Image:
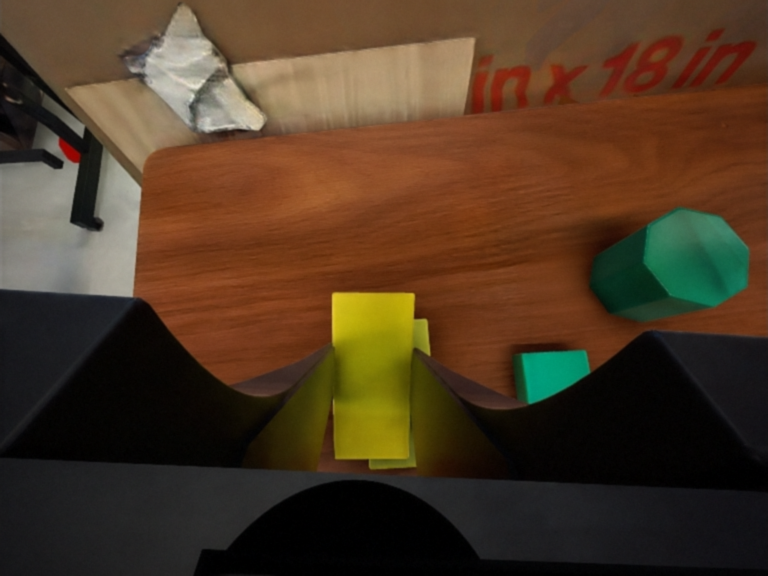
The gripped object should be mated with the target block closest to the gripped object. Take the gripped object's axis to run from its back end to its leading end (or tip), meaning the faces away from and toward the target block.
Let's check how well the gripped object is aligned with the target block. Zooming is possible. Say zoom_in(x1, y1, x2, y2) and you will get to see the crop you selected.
zoom_in(260, 240, 540, 520)
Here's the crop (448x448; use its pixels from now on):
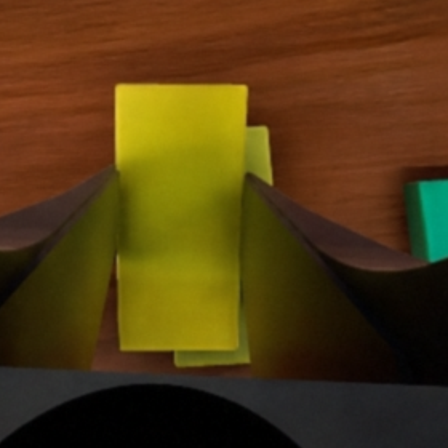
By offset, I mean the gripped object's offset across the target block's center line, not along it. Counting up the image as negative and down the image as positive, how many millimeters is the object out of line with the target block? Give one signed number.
-5 mm
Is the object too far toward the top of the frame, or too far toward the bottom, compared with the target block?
Too far toward the top
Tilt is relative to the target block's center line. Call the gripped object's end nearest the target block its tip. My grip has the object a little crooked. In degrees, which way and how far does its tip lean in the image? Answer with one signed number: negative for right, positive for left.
4°
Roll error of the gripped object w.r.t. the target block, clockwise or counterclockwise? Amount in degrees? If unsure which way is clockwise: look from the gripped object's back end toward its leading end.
Clockwise, 3 degrees
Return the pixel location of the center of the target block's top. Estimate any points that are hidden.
x=223, y=240
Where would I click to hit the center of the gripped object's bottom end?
x=180, y=221
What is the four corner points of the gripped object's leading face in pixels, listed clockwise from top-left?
x=126, y=106, x=235, y=107, x=239, y=348, x=118, y=350
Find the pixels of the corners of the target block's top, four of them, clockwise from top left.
x=162, y=130, x=268, y=123, x=290, y=363, x=173, y=369
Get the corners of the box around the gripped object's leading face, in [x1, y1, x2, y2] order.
[118, 106, 239, 350]
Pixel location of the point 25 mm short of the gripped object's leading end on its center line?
x=181, y=222
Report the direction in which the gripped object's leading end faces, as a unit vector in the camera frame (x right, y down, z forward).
[-0.04, 0.25, 0.97]
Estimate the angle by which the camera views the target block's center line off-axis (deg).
3 degrees
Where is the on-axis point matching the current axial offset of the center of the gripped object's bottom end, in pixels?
x=223, y=242
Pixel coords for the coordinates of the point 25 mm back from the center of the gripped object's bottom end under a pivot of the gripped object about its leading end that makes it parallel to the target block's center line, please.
x=172, y=223
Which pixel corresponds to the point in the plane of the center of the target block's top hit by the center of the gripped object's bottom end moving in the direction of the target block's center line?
x=182, y=221
